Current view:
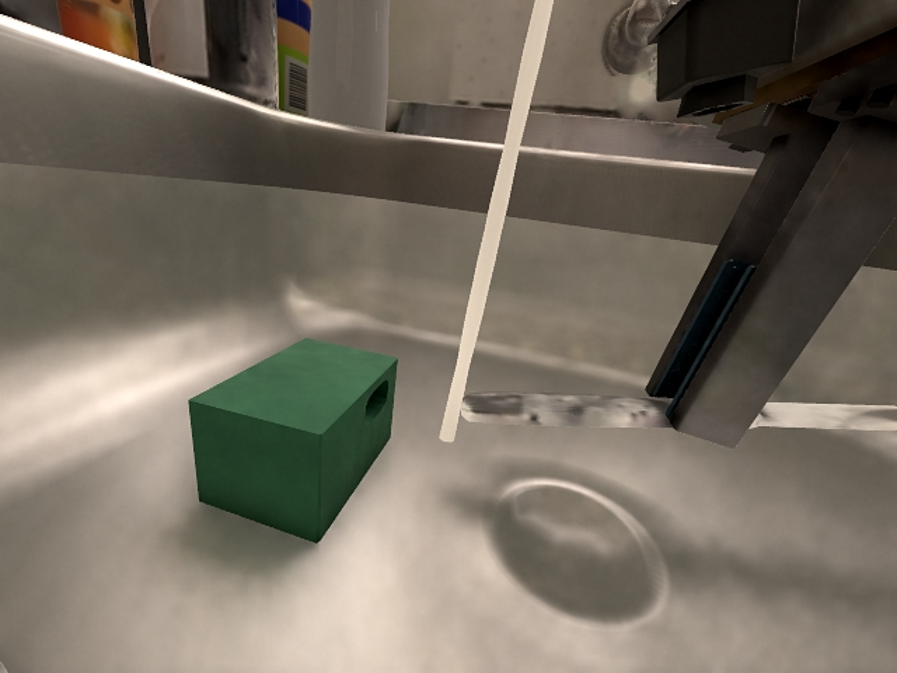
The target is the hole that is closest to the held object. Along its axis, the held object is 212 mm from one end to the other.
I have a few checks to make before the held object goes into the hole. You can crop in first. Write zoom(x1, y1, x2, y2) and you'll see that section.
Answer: zoom(310, 250, 620, 560)
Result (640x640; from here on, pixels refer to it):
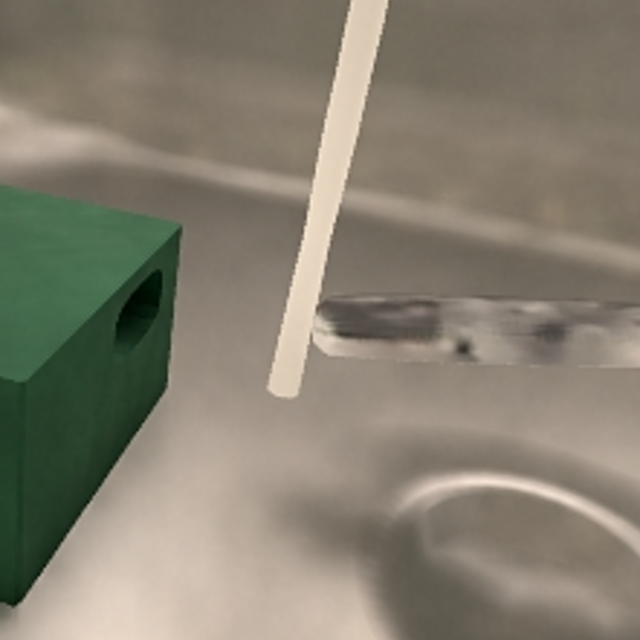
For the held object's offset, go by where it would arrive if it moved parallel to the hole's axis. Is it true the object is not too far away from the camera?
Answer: No
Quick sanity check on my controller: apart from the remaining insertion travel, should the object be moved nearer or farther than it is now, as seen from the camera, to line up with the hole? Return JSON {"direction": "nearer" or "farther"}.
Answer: {"direction": "nearer"}
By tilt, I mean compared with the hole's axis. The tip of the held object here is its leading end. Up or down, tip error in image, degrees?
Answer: Down 11°
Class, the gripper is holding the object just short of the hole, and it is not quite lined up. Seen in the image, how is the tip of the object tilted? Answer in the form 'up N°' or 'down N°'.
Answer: down 11°
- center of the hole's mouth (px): [139, 314]
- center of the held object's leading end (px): [314, 323]
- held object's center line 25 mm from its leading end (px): [454, 327]
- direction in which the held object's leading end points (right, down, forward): [-0.99, -0.01, 0.14]
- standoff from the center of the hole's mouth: 2.95 cm
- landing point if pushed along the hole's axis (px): [163, 288]
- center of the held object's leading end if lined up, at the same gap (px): [302, 353]
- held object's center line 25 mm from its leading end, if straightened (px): [452, 355]
